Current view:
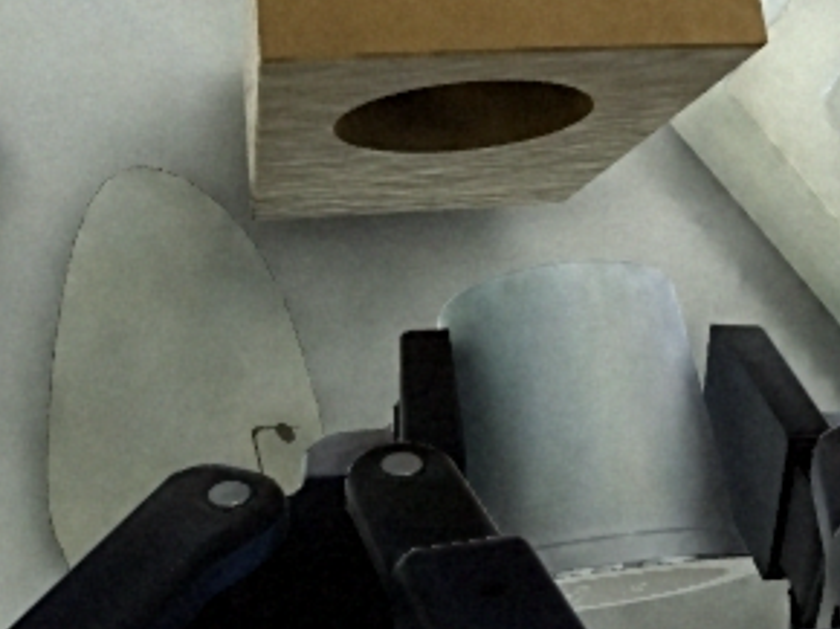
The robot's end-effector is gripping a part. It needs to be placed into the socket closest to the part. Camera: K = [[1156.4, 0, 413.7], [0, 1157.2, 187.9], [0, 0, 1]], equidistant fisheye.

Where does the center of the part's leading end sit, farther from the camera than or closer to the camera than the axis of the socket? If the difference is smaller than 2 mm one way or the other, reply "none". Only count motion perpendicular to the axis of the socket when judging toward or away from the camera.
Closer

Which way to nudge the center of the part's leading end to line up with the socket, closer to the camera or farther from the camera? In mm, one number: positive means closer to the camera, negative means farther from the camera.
-4.0

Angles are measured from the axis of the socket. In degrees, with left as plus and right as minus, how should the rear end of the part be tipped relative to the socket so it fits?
+2°

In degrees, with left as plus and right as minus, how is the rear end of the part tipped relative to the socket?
-2°

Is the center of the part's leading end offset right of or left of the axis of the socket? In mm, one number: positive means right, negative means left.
+11.3

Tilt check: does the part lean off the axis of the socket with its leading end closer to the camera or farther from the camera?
Farther
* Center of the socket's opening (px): (463, 120)
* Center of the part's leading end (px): (555, 305)
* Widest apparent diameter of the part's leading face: 239 px
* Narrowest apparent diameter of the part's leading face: 82 px
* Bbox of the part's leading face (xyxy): [436, 256, 672, 345]
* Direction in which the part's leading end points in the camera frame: [-0.09, -0.89, 0.45]
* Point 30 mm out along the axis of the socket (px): (482, 303)
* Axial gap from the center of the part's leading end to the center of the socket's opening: 31.9 mm
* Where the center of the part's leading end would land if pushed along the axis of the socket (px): (532, 105)
